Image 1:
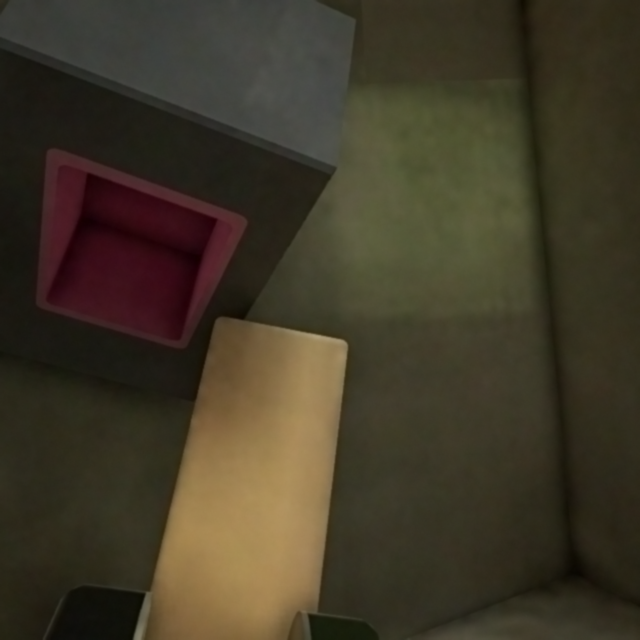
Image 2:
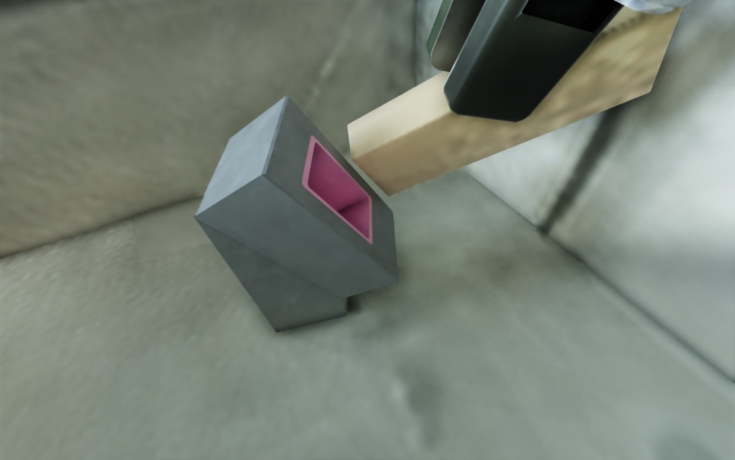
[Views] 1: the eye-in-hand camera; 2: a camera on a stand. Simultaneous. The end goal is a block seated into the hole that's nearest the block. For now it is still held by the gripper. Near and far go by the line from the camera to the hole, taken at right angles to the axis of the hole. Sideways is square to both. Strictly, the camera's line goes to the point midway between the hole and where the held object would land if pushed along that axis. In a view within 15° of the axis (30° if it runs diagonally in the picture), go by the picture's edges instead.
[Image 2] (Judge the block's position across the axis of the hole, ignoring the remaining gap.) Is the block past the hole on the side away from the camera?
Yes

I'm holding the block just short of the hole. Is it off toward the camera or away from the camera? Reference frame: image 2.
It's off away from the camera.

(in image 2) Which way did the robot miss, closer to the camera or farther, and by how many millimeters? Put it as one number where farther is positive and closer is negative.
+21.8 mm

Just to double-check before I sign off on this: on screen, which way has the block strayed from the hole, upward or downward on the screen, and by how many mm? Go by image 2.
Upward, 4.4 mm

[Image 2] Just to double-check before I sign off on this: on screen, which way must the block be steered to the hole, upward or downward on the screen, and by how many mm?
Downward, 4.4 mm

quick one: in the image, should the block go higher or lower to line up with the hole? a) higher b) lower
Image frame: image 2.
b

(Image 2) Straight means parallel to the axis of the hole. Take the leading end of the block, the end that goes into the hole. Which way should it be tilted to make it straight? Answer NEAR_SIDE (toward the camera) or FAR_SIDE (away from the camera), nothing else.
FAR_SIDE
